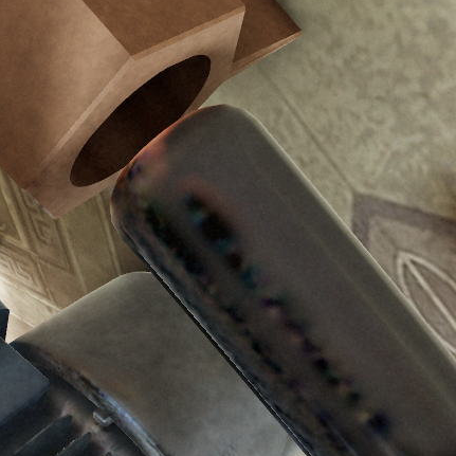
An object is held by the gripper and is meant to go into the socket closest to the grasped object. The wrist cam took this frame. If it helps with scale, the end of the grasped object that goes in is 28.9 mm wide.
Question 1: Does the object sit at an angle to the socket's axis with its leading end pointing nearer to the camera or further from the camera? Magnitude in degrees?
Nearer, 0.1 degrees

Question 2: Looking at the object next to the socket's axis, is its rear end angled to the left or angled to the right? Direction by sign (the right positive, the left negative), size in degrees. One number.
-2.0

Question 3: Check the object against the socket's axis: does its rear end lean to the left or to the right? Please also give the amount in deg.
Left, 2.0 degrees

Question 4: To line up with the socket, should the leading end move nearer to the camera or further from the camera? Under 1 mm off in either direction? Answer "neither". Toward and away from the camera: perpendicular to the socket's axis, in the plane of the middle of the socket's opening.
Further

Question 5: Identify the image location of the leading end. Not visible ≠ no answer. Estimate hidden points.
(162, 147)

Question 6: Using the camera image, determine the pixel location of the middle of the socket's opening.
(142, 124)

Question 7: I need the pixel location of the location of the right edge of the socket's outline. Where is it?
(211, 60)

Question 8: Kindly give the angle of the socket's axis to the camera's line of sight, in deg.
75.0 degrees

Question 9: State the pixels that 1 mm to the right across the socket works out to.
6.0

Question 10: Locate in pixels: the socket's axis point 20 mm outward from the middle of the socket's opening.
(222, 214)

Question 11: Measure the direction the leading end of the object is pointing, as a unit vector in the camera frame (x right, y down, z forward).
[-0.64, -0.77, -0.05]

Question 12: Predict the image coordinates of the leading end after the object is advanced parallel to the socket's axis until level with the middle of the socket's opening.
(136, 118)

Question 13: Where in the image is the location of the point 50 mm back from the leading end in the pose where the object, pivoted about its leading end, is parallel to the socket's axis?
(368, 379)

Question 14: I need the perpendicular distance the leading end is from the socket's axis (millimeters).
5.1 mm
